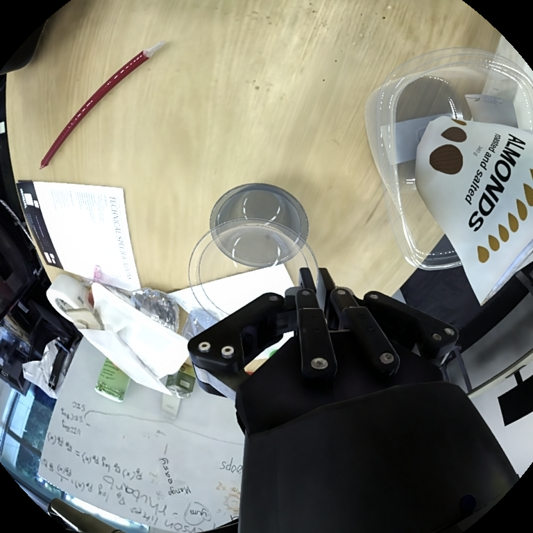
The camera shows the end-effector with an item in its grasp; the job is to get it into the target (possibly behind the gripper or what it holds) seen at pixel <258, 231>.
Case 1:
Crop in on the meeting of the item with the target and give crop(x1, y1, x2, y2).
crop(140, 100, 350, 310)
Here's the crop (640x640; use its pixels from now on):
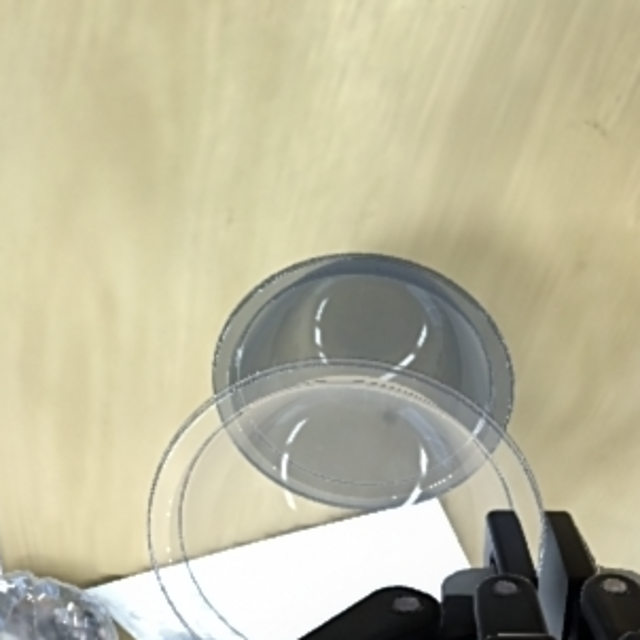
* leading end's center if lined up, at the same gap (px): [355, 435]
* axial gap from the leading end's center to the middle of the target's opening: 1.94 cm
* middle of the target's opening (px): [360, 399]
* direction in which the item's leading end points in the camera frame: [0.03, -0.47, 0.88]
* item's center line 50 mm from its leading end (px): [343, 551]
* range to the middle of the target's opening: 22.1 cm
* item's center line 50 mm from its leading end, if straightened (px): [339, 590]
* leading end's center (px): [356, 466]
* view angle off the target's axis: 33.8 degrees
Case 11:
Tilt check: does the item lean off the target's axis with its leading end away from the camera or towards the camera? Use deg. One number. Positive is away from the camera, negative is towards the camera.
+14.6
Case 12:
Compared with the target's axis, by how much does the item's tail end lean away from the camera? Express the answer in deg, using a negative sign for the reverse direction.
-14.6
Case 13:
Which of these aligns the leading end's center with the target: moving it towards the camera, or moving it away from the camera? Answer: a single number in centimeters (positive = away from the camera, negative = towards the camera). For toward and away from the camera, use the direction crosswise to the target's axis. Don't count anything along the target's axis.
-1.17
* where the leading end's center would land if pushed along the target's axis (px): [361, 429]
